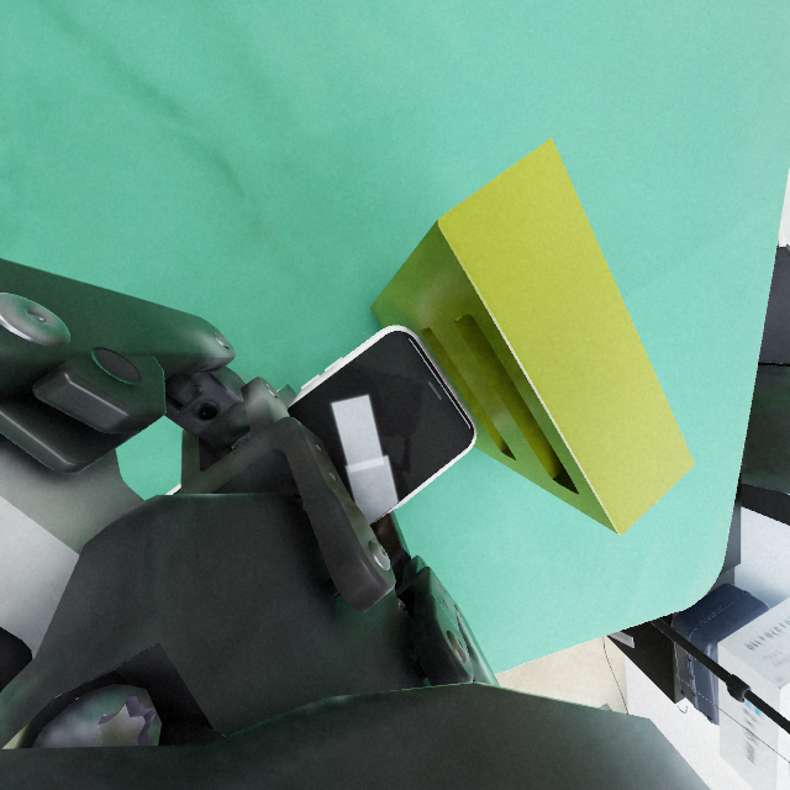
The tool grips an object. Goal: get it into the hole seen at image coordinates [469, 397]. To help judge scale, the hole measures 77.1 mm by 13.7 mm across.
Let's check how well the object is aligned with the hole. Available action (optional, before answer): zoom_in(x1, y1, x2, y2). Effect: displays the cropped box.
zoom_in(340, 230, 630, 520)
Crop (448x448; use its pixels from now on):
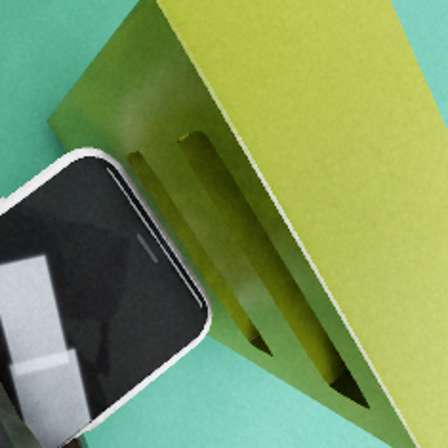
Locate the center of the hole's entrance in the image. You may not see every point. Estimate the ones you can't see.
(201,259)
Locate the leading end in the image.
(162,230)
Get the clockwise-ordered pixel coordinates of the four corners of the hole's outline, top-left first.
(123,155), (139,149), (276,359), (249,344)
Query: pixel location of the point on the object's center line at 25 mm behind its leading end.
(100,278)
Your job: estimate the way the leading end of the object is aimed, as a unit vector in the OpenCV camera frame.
[0.79, -0.60, 0.06]
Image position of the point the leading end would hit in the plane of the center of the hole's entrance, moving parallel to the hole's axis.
(167,227)
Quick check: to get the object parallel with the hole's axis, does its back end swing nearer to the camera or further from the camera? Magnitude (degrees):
nearer, 2.7°
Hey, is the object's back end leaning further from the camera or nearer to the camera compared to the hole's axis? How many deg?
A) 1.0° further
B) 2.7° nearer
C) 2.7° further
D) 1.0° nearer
C
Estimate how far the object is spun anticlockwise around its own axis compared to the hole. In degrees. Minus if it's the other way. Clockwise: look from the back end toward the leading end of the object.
-0.3
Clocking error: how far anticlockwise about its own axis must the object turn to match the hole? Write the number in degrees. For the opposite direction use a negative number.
0.3
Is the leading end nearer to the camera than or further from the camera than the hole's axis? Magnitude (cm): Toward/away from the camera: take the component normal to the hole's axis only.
further, 0.54 cm
